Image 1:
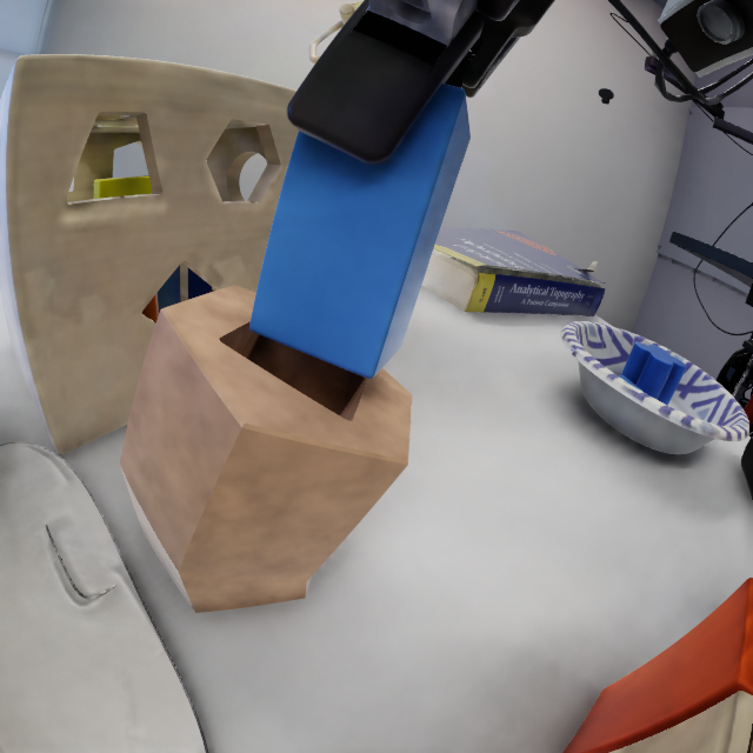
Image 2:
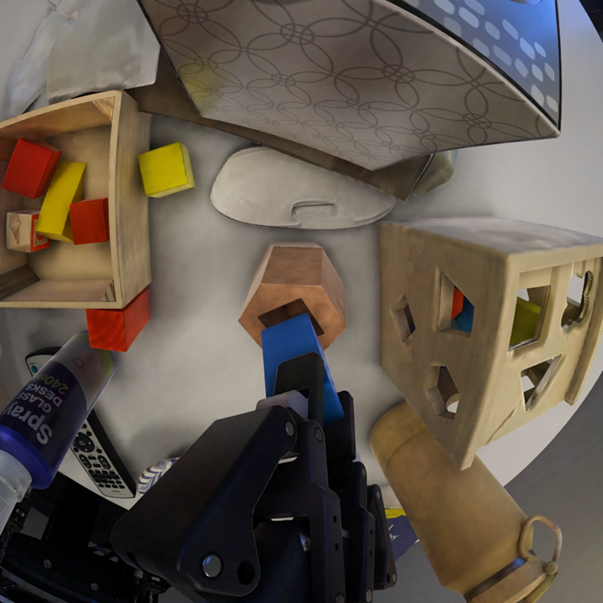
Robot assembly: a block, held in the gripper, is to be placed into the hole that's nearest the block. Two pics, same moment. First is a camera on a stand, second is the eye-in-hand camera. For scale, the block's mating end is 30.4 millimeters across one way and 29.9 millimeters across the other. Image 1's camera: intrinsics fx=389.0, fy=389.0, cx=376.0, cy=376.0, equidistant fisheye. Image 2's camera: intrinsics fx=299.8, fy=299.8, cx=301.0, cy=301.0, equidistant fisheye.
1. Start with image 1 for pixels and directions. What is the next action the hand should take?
Swing the block's tail end 14 deg right, pivoting on its leading end. Roll it 10 deg counterclockwise, as seen from its tail end. Move the block 3.6 mm left and 6.8 mm toward the camera. Then push it straight in.
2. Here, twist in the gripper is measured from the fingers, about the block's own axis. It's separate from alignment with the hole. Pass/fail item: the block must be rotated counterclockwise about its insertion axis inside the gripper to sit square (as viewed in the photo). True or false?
True
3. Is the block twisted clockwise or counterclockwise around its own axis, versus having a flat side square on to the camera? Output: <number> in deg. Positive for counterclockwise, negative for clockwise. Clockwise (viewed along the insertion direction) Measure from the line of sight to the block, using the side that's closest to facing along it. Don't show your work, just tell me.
-18
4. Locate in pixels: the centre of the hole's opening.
[304, 357]
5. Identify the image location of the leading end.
[331, 340]
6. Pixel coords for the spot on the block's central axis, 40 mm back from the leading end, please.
[381, 177]
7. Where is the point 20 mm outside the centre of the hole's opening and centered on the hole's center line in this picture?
[348, 282]
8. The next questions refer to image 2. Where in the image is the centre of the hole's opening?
[291, 325]
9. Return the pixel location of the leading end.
[292, 339]
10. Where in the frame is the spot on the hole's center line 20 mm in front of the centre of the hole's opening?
[287, 348]
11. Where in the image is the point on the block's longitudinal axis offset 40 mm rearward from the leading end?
[301, 385]
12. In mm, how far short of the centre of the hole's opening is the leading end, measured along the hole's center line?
4.4 mm
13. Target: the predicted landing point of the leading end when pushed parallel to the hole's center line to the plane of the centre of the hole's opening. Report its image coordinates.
[292, 334]
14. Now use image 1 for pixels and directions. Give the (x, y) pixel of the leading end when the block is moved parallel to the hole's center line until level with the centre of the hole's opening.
[322, 355]
